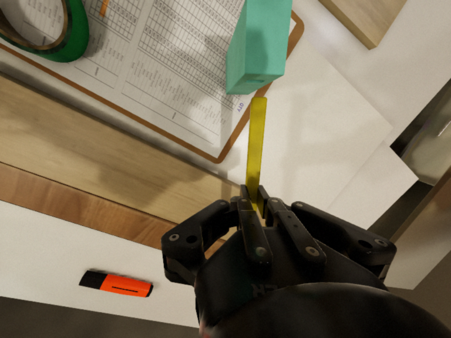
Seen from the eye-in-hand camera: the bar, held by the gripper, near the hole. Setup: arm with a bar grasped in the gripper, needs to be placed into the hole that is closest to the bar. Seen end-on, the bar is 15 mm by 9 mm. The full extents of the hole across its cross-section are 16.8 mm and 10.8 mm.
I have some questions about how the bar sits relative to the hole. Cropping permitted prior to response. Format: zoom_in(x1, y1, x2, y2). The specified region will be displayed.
zoom_in(210, 70, 310, 170)
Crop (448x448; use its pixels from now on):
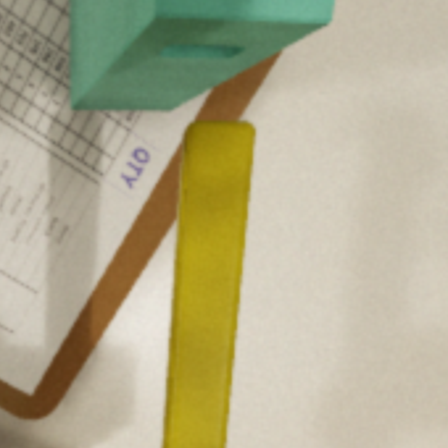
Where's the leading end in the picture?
(219, 122)
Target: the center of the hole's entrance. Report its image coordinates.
(201, 51)
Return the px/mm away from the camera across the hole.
1.2
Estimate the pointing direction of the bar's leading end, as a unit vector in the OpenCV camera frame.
[0.02, -0.96, -0.27]
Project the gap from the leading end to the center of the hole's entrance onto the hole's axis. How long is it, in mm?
13.4 mm
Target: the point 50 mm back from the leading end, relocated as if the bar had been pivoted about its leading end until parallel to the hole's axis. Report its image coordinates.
(204, 350)
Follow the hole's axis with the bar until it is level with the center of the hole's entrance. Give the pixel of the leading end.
(223, 52)
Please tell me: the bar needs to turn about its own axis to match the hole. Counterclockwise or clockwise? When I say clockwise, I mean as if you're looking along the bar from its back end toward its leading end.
clockwise
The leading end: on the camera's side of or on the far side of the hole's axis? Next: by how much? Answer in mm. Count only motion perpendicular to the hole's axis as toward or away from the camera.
Unclear from this view: probably between 7.0 mm to the camera's side and 3.0 mm to the far side. A closer look or another angle would help.
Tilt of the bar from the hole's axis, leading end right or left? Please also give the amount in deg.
right, 1°
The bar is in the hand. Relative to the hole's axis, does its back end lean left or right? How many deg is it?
left, 1°
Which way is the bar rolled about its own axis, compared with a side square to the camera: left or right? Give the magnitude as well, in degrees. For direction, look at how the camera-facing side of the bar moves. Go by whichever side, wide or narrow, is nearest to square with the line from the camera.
right, 10°
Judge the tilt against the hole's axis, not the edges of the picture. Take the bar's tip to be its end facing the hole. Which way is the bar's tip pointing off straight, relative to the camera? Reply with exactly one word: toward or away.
away
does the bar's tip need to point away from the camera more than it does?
no
